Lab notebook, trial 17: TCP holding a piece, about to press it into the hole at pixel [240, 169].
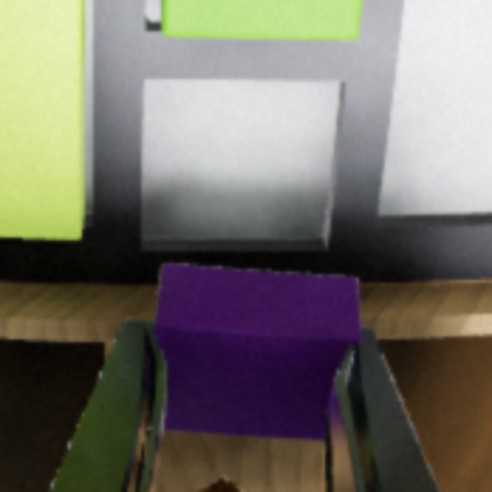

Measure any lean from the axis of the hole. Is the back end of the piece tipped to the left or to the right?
left

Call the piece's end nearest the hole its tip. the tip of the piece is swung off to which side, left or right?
right

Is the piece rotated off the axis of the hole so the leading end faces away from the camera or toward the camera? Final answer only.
toward

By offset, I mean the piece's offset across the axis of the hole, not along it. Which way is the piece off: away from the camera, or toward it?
away

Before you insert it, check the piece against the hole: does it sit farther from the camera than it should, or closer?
Farther
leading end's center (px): (250, 326)
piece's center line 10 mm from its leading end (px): (248, 382)
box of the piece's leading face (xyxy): [154, 259, 359, 382]
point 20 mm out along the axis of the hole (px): (253, 241)
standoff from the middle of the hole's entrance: 15.8 mm
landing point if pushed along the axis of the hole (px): (241, 266)
